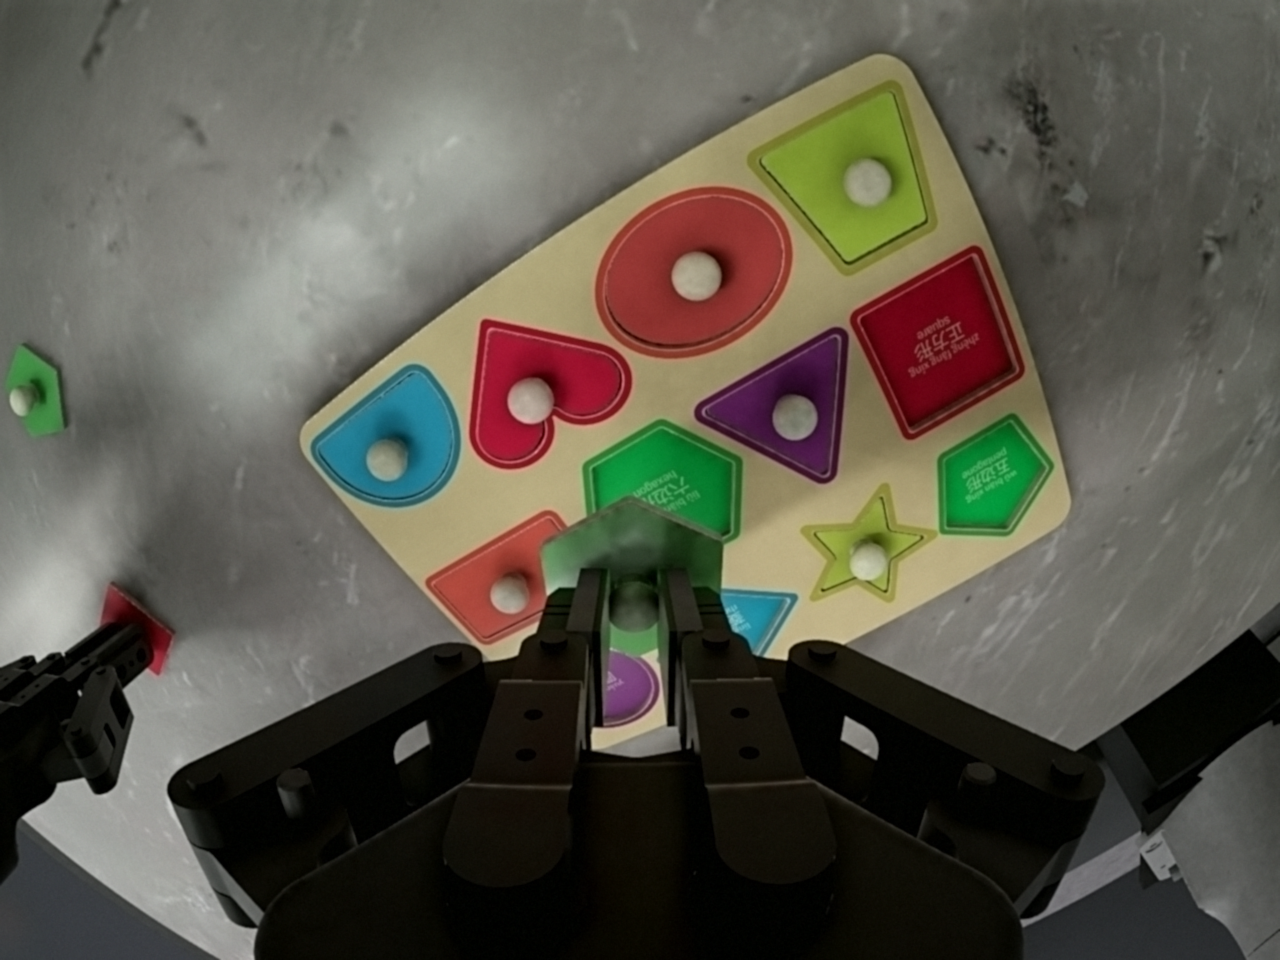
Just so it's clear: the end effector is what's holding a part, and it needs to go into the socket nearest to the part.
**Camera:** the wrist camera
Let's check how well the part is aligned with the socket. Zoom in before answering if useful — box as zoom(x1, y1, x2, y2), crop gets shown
zoom(480, 340, 950, 810)
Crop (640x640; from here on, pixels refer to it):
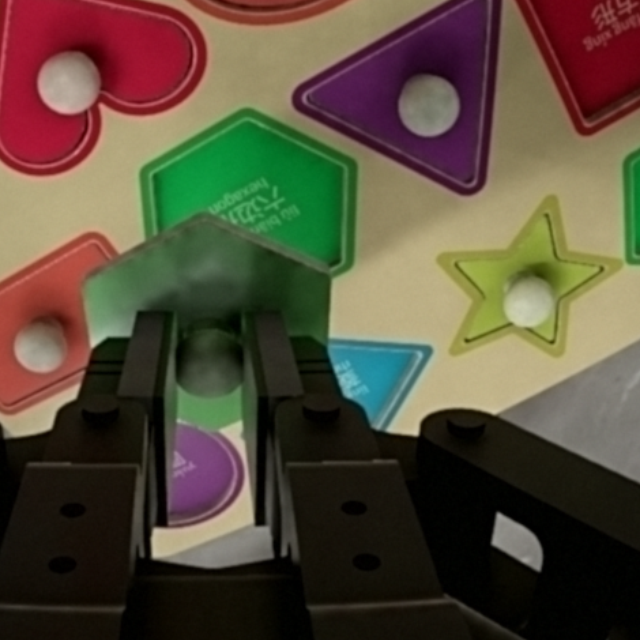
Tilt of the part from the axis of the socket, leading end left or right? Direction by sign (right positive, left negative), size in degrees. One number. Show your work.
Leading end at (208, 325)
10 mm back along its center line: (209, 361)
If it were straight, that would be at (208, 358)
The difference has a component of 1.0 px right
At about 5.71 px/mm, that's 1.0 / 5.71 = 0.2 mm
Its tail end leans asin(0.2 / 10) = 1° that way, so its leading end points left
Answer: -1
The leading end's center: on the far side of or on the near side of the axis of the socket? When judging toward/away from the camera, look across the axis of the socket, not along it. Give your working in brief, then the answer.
Leading end at (208, 325), socket at (250, 219)
Gap along the axis ≈ 50.3 mm
Pushed straight in, it lands at (211, 197)
Its miss has a component of 22.9 px to the near side
Scale that way ≈ 3.74 px/mm
Offset = 22.9 / 3.74 = 6.1 mm
Answer: near side
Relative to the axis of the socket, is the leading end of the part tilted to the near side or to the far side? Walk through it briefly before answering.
If it were straight, the part would be seen about 36° from end-on
It's seen about 39° from end-on
Its tail end leans 39 - 36 = 3° to the far side, so its leading end points to the near side
Answer: near side
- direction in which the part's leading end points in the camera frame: [-0.02, -0.51, 0.86]
